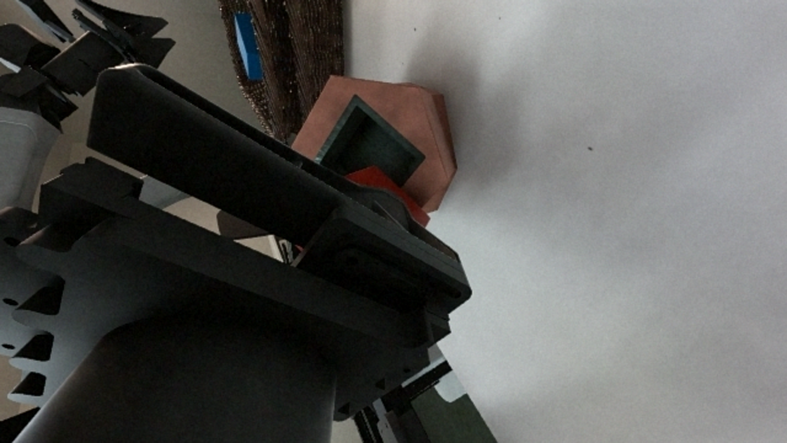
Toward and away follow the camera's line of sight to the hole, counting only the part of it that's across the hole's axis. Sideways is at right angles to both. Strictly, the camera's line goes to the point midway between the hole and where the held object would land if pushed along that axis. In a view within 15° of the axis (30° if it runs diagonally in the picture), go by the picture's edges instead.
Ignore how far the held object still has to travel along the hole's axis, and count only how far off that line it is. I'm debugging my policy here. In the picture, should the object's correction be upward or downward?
Upward
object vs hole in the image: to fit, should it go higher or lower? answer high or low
high
